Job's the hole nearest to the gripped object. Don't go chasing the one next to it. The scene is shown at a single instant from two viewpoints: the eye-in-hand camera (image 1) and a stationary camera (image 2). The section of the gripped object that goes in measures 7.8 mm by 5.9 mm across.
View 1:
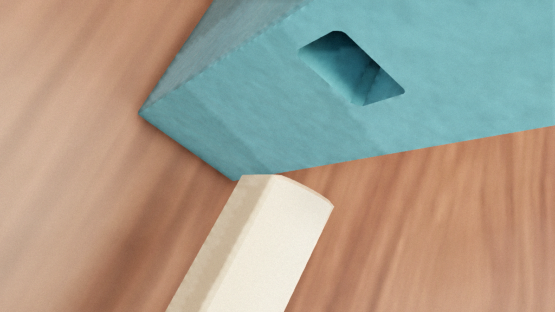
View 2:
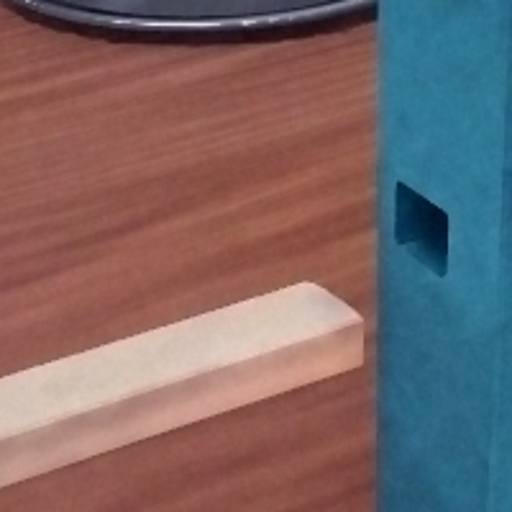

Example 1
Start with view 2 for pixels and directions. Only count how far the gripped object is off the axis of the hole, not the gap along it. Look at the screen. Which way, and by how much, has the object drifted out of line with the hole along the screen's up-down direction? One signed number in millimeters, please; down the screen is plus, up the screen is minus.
+6 mm
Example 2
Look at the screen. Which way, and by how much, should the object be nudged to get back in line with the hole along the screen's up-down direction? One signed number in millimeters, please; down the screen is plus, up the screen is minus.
-6 mm
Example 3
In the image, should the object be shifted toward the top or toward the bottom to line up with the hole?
Toward the top
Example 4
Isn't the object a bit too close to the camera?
No
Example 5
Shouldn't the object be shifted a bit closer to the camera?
Yes
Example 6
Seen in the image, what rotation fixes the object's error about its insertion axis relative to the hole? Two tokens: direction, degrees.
anticlockwise 6.1
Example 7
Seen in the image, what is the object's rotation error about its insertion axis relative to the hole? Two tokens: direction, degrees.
clockwise 6.1
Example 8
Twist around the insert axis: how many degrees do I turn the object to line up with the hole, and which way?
6.1°, counterclockwise
